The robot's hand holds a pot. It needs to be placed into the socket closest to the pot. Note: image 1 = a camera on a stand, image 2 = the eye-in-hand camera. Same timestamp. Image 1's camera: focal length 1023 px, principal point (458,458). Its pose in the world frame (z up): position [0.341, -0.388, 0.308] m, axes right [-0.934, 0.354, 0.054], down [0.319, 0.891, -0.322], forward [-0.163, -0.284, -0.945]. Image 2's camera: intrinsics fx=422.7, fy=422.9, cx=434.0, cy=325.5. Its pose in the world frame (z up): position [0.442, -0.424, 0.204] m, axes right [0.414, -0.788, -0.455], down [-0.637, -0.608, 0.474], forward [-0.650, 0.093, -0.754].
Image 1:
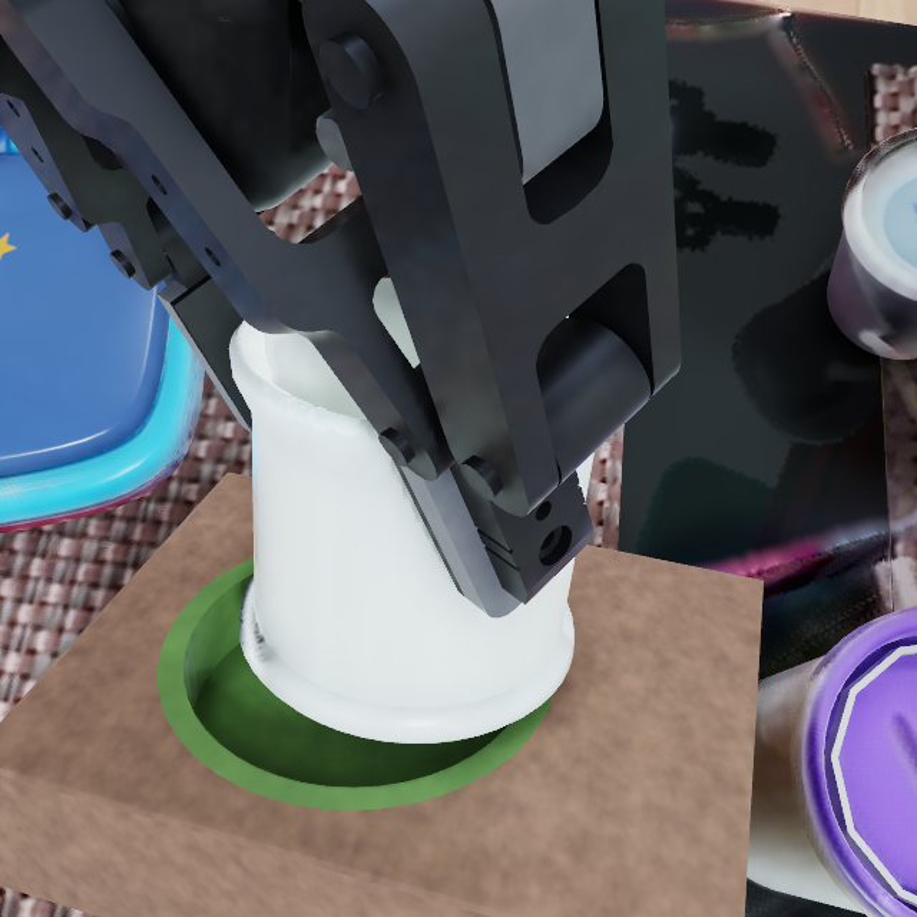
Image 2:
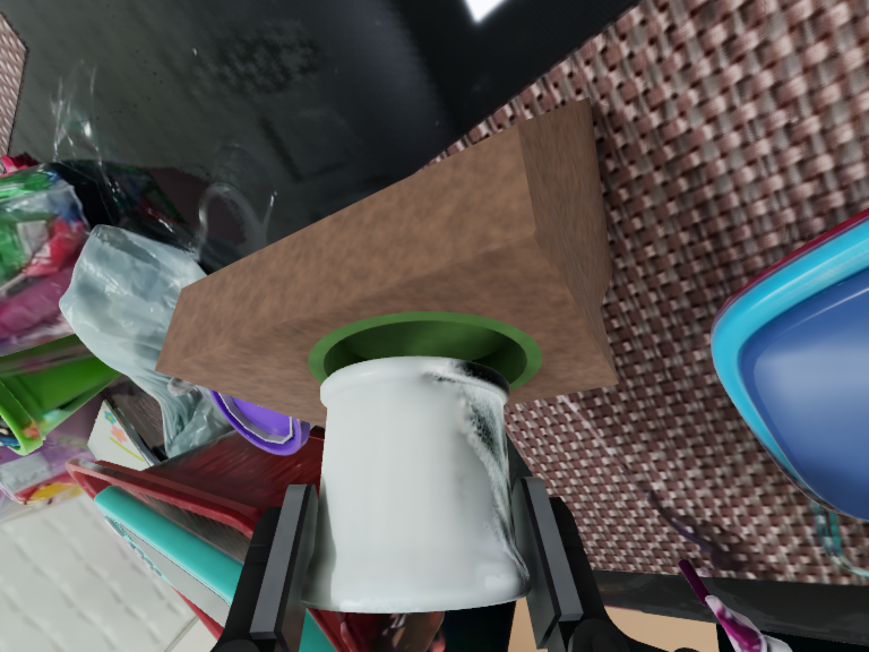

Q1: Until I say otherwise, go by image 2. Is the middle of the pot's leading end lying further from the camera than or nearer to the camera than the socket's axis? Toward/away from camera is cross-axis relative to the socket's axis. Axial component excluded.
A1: Further
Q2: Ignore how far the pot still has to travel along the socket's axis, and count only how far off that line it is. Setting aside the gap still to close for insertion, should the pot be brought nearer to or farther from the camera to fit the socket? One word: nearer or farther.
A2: nearer
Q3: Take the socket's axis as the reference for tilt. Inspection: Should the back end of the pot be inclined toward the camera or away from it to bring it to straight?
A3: The back end should be inclined 4° toward the camera.
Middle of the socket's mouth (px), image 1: (360,650)
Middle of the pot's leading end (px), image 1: (407,628)
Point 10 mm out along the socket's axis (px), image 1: (359,611)
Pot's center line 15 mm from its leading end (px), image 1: (413,566)
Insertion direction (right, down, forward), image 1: [-0.04, 0.85, 0.53]
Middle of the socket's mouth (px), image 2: (425,370)
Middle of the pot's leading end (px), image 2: (416,388)
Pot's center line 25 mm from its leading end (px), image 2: (416,462)
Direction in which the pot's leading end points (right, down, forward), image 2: [-0.02, -0.90, 0.43]
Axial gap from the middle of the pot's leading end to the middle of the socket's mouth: 2.7 mm
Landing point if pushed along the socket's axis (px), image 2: (416,381)
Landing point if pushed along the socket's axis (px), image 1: (407,639)
